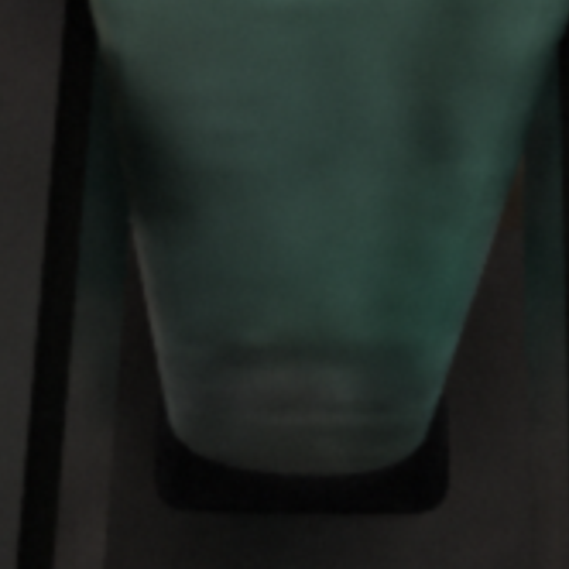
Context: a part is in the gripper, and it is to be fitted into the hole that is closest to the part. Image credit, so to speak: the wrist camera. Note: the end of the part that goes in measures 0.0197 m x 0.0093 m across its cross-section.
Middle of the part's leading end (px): (300, 420)
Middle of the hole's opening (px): (302, 443)
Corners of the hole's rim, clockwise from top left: (157, 373), (447, 376), (449, 514), (153, 511)
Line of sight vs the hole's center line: 19°
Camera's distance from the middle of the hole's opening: 18.6 cm
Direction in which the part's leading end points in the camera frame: [-0.03, 0.34, 0.94]
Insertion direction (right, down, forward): [-0.01, 0.34, 0.94]
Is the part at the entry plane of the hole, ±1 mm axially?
Yes
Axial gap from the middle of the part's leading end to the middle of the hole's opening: 0.1 mm
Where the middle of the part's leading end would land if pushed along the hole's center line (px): (300, 420)
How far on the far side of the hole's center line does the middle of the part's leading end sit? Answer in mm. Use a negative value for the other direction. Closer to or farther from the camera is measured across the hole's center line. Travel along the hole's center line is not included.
+1.7
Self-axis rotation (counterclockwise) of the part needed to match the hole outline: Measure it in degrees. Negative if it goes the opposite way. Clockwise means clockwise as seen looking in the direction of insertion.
+1
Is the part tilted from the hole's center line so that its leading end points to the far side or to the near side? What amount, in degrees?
0°
